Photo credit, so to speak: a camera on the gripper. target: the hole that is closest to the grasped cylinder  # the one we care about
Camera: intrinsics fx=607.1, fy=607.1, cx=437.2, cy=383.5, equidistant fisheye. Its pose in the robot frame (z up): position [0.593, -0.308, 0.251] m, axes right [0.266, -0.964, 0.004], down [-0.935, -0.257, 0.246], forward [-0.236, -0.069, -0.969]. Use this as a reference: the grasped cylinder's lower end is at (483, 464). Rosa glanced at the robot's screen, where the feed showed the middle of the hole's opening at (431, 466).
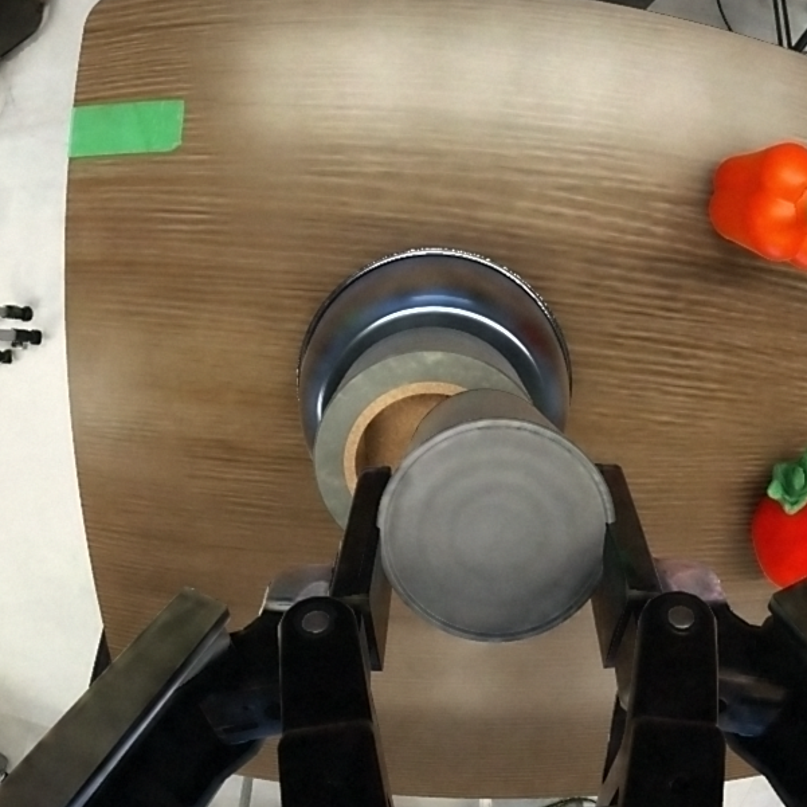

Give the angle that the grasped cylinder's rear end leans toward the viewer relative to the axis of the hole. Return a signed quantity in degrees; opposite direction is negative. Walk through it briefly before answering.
If it were straight, the grasped cylinder would be seen about 22° from end-on
It's seen about 12° from end-on
Its rear end leans 22 - 12 = 10° toward the viewer, so its leading end points away from the viewer
Final answer: 10

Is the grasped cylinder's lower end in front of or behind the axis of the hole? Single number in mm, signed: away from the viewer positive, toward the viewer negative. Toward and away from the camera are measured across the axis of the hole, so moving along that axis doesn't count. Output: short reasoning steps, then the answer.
Leading end at (483, 464), hole at (431, 466)
Gap along the axis ≈ 6.5 mm
Pushed straight in, it lands at (482, 456)
Its miss has a component of 5.8 px toward the viewer
Scale that way ≈ 3.21 px/mm
Offset = 5.8 / 3.21 = 1.8 mm
Final answer: -1.8

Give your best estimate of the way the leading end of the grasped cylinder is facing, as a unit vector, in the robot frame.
[-0.16, -0.09, -0.98]

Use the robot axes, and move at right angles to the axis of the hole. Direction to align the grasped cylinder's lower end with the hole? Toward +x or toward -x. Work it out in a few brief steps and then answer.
Move to the right ≈ -15.0 mm, along [0.36, -0.93, 0.00]
Move away from the viewer ≈ 1.8 mm, along [-0.93, -0.36, 0.00]
x: -15.0 × 0.36 + 1.8 × -0.93 = -7.1 mm
Final answer: -x

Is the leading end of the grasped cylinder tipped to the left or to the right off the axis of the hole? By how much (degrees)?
Right, 1°

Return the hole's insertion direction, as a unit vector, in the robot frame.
[0.00, 0.00, -1.00]
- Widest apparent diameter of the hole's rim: 153 px
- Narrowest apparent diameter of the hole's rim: 140 px
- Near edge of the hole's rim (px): (423, 393)
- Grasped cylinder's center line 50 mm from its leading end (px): (493, 515)
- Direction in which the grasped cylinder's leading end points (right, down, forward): [0.04, -0.07, 1.00]
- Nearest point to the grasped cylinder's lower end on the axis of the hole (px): (430, 475)
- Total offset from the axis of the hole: 15.1 mm
